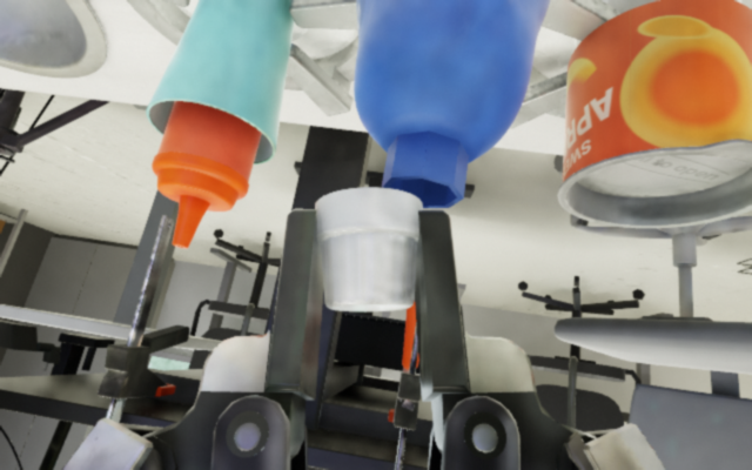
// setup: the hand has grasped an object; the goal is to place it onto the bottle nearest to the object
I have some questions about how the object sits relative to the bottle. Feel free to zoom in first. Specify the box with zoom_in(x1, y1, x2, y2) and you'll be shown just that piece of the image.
zoom_in(170, 50, 470, 350)
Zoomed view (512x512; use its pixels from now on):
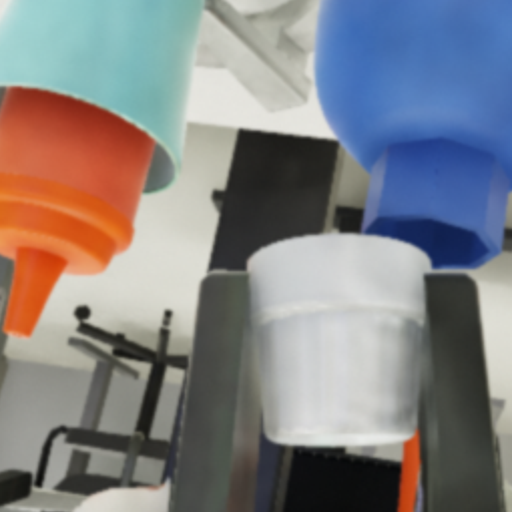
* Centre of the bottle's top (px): (430, 245)
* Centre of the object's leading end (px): (339, 264)
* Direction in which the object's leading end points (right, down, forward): [-0.01, -0.96, 0.26]
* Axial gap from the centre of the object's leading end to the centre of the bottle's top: 5.8 mm
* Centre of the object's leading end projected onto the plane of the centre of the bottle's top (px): (346, 225)
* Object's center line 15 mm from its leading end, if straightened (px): (319, 372)

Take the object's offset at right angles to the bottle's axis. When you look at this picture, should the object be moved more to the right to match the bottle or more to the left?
right

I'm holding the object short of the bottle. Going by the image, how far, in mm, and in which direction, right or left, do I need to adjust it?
11.9 mm, right

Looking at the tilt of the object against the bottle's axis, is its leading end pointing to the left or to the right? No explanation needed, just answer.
Left

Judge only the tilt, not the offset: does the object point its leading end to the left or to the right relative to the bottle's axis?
Left

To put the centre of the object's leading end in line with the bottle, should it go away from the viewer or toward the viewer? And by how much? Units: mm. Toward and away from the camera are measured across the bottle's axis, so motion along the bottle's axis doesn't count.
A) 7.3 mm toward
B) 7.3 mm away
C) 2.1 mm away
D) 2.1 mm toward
C

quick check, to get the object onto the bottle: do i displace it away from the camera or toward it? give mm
away from the camera, 2.1 mm
